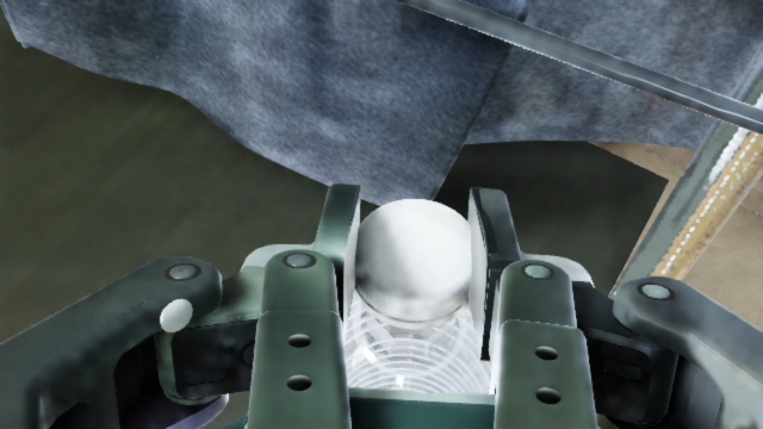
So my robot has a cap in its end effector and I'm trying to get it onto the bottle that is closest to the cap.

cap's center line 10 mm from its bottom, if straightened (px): (415,256)
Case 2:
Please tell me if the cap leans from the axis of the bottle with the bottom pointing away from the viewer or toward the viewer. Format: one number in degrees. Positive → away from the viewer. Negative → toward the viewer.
-9
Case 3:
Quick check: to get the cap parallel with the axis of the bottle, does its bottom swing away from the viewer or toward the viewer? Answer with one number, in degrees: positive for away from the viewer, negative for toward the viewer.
9
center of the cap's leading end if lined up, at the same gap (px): (412,275)
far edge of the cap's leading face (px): (417,227)
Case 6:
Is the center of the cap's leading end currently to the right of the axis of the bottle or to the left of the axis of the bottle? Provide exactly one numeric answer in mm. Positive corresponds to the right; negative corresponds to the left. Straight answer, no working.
0.2
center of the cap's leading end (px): (413,276)
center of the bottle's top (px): (411,303)
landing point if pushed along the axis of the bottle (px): (412,303)
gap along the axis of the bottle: 15.5 mm
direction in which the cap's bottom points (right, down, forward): [0.00, 0.63, 0.77]
